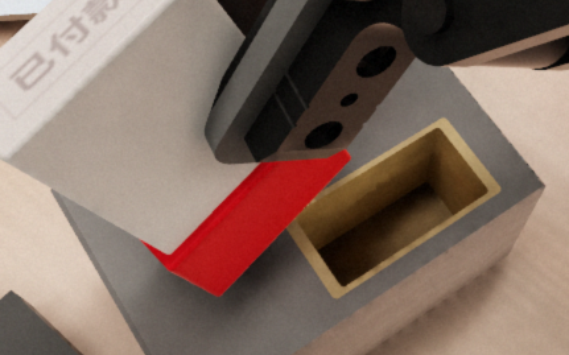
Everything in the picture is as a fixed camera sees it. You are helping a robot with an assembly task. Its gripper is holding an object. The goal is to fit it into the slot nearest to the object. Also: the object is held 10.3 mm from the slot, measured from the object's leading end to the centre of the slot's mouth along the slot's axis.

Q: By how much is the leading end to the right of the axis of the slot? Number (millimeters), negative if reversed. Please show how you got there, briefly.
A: Leading end at (258, 199), slot at (392, 203)
Gap along the axis ≈ 10.3 mm
Pushed straight in, it lands at (263, 217)
Its miss has a component of 130.1 px to the left
Scale that way ≈ 4.67 px/mm
Offset = 130.1 / 4.67 = 27.9 mm
So: -27.9
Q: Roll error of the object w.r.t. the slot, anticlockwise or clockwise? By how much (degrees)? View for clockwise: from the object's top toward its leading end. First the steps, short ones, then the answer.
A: Across its leading end, its midline runs from (191, 269) to (323, 132)
Matched to the slot, that would run from (182, 257) to (333, 143)
So it's rolled about 11° anticlockwise
So: Anticlockwise, 11 degrees
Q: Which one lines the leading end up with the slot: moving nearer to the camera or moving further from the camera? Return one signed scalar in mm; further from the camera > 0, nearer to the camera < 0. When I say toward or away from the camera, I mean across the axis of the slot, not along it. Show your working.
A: Leading end at (258, 199), slot at (392, 203)
Gap along the axis ≈ 10.3 mm
Pushed straight in, it lands at (263, 217)
Its miss has a component of 4.6 px nearer to the camera
Scale that way ≈ 4.34 px/mm
Offset = 4.6 / 4.34 = 1.1 mm
So: 1.1
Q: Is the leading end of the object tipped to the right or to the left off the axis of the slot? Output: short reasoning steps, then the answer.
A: Leading end at (258, 199)
50 mm back along its center line: (132, 89)
If it were straight, that would be at (225, 76)
The difference has a component of 95.6 px to the left
At about 6.89 px/mm, that's 95.6 / 6.89 = 13.9 mm
Its top leans asin(13.9 / 50) = 16° that way, so its leading end points to the right
So: Right
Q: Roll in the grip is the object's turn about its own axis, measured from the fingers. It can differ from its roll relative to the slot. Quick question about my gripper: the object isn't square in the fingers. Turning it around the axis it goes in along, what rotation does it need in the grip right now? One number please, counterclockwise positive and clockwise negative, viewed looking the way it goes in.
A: -16°
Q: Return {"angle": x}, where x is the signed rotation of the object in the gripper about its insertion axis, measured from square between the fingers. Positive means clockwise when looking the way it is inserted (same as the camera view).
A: {"angle": -16}
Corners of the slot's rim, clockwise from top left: (292, 215), (438, 126), (489, 191), (342, 288)
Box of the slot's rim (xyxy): [292, 126, 489, 288]
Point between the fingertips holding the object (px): (248, 69)
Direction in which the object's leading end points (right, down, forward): [0.20, 0.39, 0.90]
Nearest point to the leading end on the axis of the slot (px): (395, 185)
